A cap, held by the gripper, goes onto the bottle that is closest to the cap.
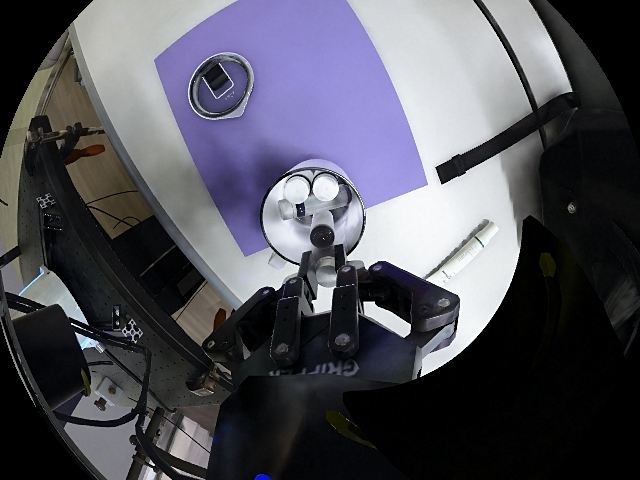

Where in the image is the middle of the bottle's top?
[322, 241]
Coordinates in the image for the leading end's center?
[328, 267]
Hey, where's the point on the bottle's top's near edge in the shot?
[322, 233]
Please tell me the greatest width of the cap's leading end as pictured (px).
27 px
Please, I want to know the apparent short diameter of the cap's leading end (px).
22 px
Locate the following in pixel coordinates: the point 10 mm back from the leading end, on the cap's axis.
[328, 274]
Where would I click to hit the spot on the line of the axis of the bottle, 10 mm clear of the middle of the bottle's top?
[321, 246]
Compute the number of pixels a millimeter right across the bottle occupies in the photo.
1.1
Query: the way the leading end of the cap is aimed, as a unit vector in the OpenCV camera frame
[0.03, -0.42, 0.91]
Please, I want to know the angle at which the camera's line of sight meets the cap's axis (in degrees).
32 degrees
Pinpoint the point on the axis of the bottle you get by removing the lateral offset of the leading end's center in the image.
[321, 256]
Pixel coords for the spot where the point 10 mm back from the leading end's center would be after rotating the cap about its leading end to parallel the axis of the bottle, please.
[328, 274]
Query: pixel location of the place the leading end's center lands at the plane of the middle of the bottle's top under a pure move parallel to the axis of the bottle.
[328, 251]
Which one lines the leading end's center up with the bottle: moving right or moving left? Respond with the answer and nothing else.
Left
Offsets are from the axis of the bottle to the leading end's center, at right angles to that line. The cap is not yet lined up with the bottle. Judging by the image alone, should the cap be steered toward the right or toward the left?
Toward the left
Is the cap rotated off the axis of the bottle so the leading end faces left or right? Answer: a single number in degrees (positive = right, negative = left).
1
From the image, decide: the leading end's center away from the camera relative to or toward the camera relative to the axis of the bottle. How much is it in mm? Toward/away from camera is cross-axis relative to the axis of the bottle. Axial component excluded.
Away, 10 mm
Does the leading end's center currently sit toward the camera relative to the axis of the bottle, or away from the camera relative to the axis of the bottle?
Away
